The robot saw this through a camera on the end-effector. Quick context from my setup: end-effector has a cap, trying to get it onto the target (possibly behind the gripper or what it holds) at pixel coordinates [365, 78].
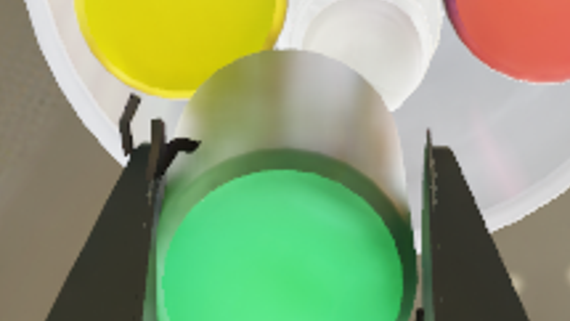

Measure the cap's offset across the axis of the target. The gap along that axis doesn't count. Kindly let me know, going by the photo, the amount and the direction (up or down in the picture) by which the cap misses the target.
Down, 1.5 mm
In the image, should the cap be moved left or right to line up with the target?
Right
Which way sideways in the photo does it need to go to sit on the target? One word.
right
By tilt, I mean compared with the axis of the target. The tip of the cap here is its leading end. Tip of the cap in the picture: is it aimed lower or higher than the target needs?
higher
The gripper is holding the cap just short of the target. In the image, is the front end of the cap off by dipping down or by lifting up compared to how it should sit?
up
